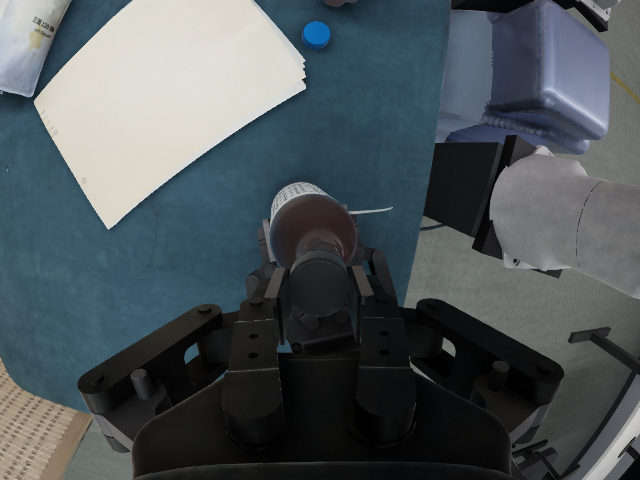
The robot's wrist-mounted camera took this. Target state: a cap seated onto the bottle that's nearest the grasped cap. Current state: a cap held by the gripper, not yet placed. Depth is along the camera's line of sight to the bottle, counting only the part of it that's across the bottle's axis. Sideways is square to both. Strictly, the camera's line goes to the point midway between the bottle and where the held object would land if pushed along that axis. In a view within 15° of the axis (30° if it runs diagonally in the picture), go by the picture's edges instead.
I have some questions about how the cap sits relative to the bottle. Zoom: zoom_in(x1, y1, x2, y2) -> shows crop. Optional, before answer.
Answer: zoom_in(260, 220, 380, 340)
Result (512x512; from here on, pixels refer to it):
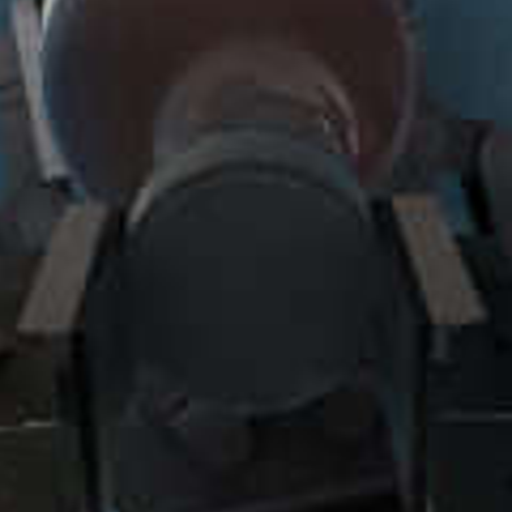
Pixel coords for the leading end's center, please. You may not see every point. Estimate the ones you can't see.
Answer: (252, 240)
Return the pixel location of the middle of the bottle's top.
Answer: (274, 175)
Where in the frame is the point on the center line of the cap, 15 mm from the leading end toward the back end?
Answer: (251, 282)
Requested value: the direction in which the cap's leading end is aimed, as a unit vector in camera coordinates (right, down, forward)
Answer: [0.00, -0.19, 0.98]
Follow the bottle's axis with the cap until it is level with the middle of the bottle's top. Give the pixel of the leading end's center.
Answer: (228, 178)
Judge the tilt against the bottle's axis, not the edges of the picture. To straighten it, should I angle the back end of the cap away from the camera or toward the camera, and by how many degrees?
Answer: Away from the camera, 7 degrees
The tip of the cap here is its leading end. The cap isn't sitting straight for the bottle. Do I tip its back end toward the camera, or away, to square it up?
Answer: Away
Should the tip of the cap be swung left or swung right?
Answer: It should be swung left.
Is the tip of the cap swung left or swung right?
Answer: It's swung right.
